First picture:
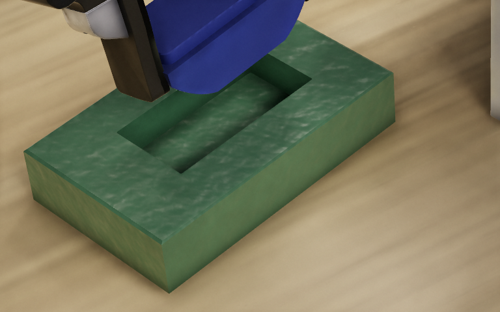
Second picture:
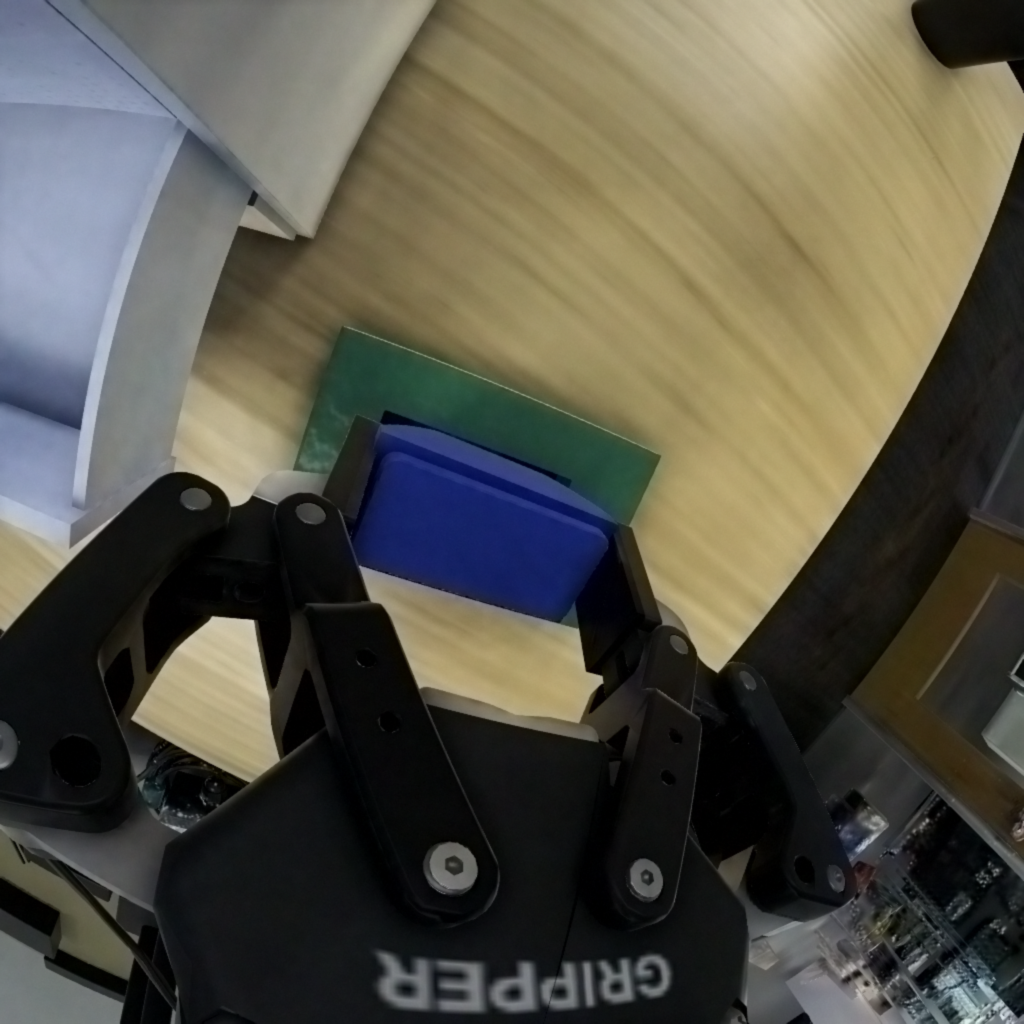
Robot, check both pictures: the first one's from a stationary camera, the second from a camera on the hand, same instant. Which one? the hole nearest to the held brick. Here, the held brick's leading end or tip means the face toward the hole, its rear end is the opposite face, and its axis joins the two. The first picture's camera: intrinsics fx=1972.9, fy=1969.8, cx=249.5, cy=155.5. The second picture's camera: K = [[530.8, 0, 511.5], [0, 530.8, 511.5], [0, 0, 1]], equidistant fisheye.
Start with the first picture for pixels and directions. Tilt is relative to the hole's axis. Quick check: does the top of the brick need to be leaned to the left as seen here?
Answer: No.
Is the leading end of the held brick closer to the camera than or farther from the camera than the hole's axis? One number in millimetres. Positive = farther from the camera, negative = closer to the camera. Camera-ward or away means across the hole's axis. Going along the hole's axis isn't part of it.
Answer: -0.6
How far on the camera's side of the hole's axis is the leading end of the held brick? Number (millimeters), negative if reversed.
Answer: 0.6
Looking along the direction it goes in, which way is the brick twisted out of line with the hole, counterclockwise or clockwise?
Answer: It's twisted 2.8° clockwise out of line.
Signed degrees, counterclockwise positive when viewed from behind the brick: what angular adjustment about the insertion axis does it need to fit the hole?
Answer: +2.8
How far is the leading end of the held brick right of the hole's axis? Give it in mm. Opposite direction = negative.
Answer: 4.3
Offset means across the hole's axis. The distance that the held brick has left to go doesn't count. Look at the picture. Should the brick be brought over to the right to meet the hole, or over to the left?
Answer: left
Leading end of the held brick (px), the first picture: [220, 48]
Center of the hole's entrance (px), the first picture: [215, 105]
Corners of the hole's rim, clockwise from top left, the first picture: [116, 132], [247, 41], [312, 78], [180, 174]
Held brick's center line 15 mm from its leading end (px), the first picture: [210, 15]
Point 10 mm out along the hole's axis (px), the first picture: [212, 83]
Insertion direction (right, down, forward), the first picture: [0.08, 0.74, 0.67]
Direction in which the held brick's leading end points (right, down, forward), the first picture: [0.22, 0.72, 0.66]
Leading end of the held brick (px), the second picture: [467, 506]
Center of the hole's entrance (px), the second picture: [463, 493]
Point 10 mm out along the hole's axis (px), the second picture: [466, 502]
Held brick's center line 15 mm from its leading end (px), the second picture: [478, 532]
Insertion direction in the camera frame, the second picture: [-0.19, -0.32, 0.93]
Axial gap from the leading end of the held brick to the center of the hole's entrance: 25.7 mm
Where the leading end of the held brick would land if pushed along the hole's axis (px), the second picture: [458, 481]
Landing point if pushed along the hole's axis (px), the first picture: [227, 105]
